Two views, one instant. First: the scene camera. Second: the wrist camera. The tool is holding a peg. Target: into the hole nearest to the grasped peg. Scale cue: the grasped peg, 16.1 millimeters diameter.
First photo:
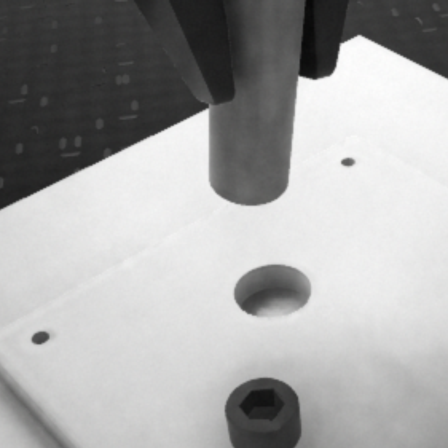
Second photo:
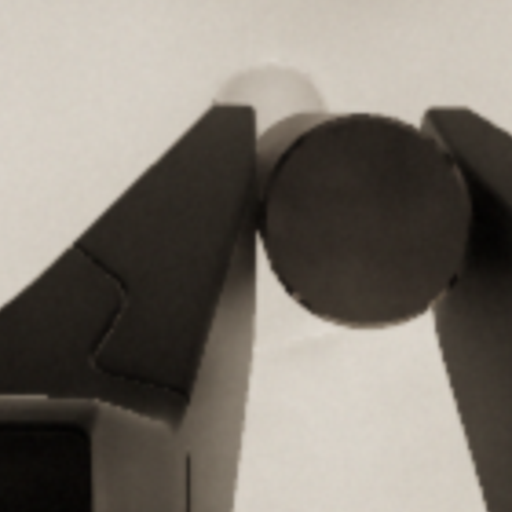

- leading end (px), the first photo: (248, 179)
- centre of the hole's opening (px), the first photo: (272, 290)
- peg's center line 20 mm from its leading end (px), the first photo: (252, 100)
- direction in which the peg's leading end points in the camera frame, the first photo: [-0.11, 0.64, 0.76]
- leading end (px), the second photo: (313, 180)
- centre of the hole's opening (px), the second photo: (269, 120)
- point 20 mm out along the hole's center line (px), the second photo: (287, 147)
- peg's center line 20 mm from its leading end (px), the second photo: (329, 193)
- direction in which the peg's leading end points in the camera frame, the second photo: [0.01, 0.10, 0.99]
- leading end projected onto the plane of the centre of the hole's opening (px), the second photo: (281, 134)
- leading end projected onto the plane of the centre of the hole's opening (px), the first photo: (261, 287)
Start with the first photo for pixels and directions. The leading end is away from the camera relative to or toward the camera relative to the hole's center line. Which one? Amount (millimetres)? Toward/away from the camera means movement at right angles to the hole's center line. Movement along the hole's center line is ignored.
away, 1.2 mm
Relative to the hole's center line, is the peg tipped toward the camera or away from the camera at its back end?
toward
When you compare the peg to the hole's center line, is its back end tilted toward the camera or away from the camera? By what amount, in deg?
toward, 7°
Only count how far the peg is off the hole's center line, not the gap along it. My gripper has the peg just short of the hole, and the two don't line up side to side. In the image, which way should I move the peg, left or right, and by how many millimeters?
Right, 2.4 mm
